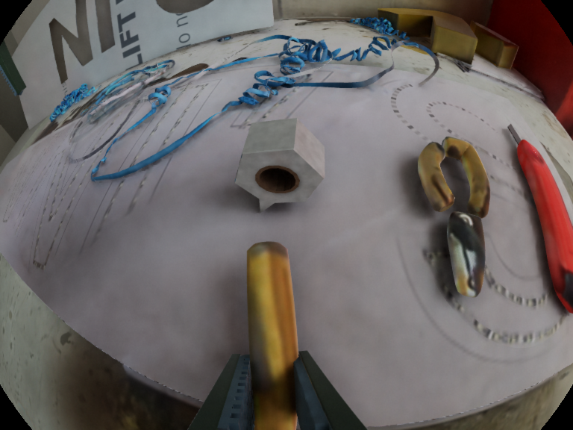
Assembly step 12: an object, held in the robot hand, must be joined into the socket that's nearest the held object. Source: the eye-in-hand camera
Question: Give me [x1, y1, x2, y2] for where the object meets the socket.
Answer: [110, 130, 410, 430]
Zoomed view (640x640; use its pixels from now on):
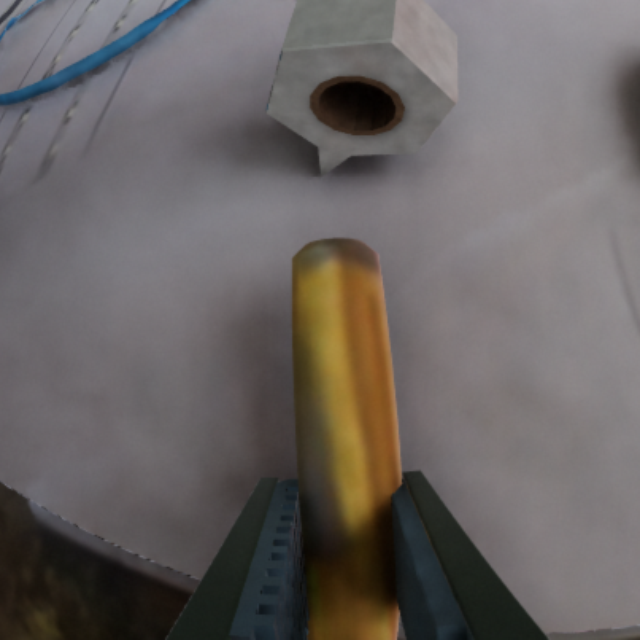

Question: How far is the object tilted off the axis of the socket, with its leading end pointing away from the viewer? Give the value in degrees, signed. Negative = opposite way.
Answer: -8.8

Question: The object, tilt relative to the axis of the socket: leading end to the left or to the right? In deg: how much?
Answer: Left, 8.2 degrees

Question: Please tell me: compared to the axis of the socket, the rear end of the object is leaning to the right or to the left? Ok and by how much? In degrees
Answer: Right, 8.2 degrees

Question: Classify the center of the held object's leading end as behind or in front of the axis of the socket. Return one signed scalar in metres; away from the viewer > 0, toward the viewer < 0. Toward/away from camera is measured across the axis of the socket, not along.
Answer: -0.0025

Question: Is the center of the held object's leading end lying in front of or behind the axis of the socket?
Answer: In front
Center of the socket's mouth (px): [356, 107]
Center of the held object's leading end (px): [336, 243]
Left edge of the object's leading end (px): [299, 243]
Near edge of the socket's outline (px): [360, 81]
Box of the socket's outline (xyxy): [318, 81, 395, 130]
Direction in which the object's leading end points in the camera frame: [-0.03, -0.94, 0.35]
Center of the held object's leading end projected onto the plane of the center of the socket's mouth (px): [357, 100]
